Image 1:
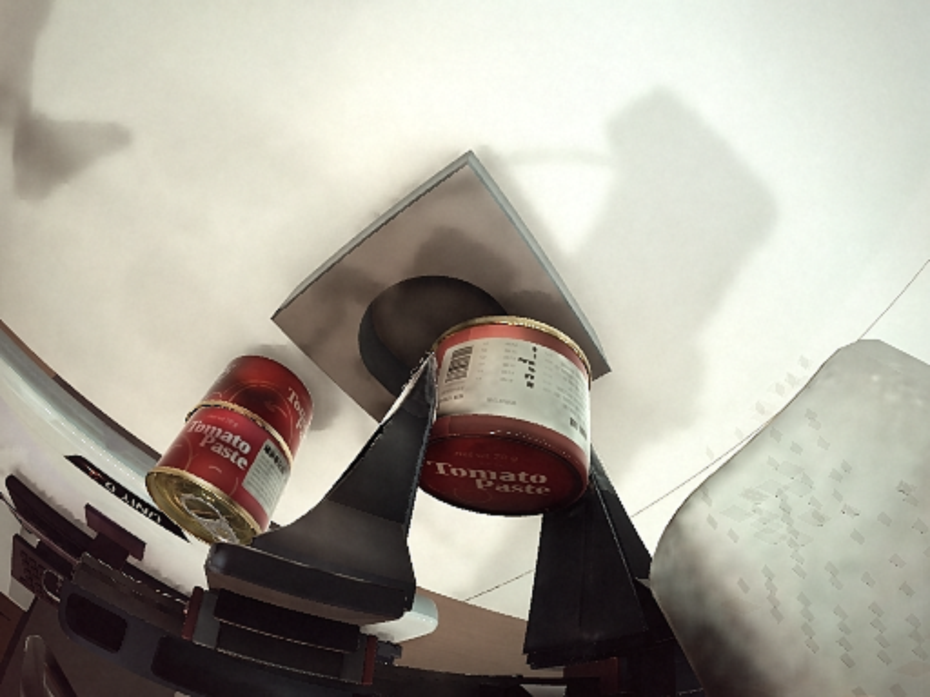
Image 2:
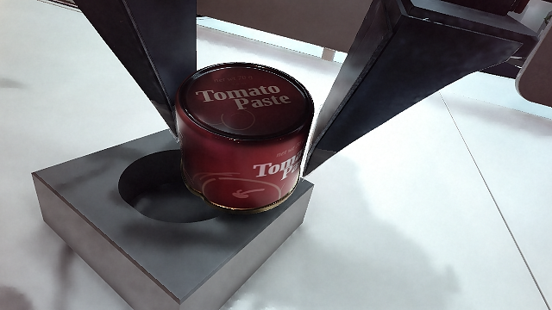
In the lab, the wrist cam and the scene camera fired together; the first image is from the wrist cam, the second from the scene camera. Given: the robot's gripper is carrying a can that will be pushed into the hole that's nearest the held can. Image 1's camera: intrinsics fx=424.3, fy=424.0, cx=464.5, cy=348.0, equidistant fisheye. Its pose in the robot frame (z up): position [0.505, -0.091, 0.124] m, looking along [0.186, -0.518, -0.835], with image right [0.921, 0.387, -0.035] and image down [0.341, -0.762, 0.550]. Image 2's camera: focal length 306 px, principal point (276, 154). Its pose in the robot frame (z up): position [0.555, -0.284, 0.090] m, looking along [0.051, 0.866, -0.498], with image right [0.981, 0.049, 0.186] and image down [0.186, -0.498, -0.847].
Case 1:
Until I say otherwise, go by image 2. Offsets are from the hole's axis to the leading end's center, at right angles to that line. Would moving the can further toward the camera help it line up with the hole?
Yes
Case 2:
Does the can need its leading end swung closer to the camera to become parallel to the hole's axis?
yes
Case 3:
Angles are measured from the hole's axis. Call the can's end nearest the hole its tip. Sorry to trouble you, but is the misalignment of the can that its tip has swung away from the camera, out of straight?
Yes
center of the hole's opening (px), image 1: (436, 349)
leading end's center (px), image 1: (508, 376)
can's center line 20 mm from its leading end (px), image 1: (501, 427)
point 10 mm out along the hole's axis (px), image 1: (433, 366)
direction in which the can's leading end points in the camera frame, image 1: [0.17, -0.71, 0.68]
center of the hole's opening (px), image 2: (185, 180)
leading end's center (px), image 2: (241, 165)
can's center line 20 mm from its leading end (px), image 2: (244, 133)
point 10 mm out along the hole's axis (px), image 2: (186, 162)
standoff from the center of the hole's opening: 9.8 mm
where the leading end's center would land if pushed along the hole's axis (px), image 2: (239, 182)
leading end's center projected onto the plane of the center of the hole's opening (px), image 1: (506, 359)
